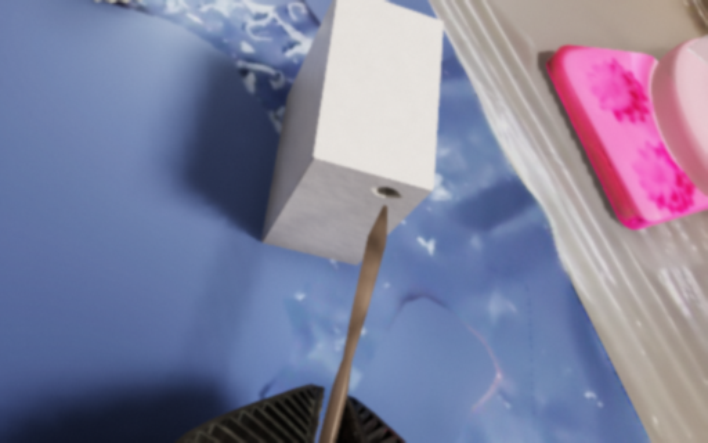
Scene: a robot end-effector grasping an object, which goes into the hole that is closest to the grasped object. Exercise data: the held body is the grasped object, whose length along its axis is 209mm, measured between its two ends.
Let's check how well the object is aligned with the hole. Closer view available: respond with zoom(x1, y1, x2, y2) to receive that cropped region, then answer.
zoom(320, 150, 460, 290)
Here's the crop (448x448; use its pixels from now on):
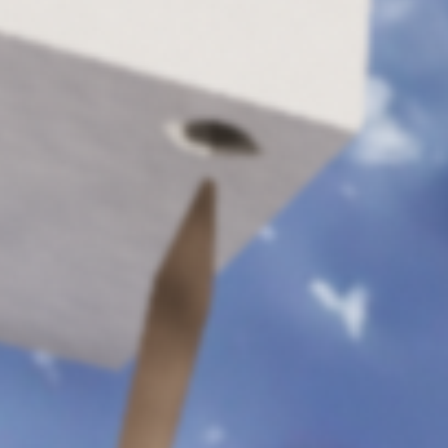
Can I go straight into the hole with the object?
No. Tilt the object's back end 7° right, pivoting on its leading end. Shift the object 3 mm to the near side. Then push it straight in.
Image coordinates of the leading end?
(209, 181)
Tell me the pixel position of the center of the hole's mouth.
(213, 139)
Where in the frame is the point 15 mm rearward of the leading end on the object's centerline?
(171, 340)
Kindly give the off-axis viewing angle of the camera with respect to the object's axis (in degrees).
61°
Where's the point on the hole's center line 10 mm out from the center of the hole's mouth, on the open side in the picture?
(202, 247)
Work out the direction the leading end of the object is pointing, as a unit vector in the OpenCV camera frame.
[0.23, -0.86, 0.46]
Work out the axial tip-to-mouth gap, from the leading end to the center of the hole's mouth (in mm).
2 mm
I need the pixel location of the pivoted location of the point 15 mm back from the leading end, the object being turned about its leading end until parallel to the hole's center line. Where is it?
(194, 346)
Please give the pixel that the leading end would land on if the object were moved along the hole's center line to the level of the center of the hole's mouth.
(212, 155)
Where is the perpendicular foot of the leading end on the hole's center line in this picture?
(210, 165)
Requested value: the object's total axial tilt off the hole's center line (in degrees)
7°
